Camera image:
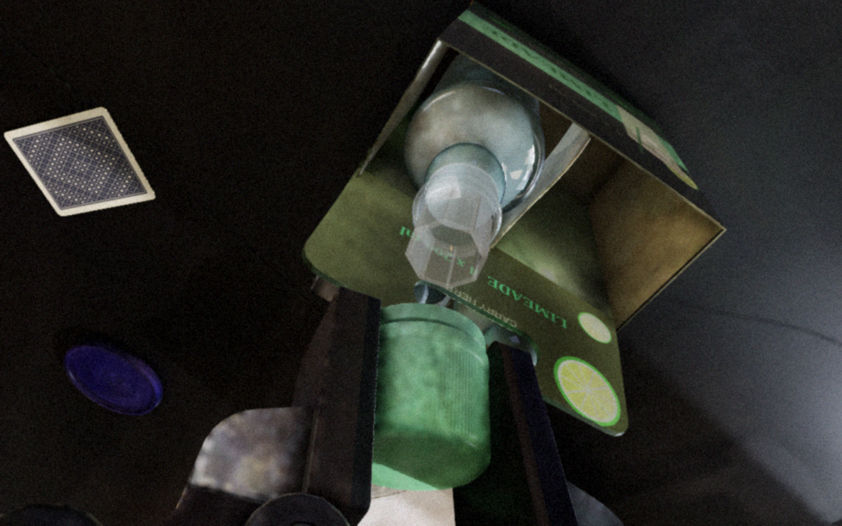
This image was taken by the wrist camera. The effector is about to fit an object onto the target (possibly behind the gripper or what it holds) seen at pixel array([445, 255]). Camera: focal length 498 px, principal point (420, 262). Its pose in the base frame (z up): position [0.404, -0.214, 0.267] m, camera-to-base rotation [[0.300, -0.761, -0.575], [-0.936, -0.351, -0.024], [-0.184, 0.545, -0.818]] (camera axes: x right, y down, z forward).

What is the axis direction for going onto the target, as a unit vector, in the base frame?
[0.00, 0.00, -1.00]

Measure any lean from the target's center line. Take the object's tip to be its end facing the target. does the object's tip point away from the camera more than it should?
no

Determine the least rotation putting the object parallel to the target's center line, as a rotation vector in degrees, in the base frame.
[-11, 9, 0]

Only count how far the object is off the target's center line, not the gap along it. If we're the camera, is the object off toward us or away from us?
toward us

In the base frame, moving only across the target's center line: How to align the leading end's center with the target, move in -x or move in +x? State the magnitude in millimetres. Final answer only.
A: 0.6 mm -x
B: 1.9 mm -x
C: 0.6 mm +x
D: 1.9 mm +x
B

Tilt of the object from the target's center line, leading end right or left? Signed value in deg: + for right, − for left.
-9.6
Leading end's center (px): (418, 344)
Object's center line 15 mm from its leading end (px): (414, 418)
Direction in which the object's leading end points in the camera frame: [0.05, -0.72, 0.70]
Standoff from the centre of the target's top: 34.6 mm
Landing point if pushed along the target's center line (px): (445, 248)
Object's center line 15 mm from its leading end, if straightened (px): (401, 406)
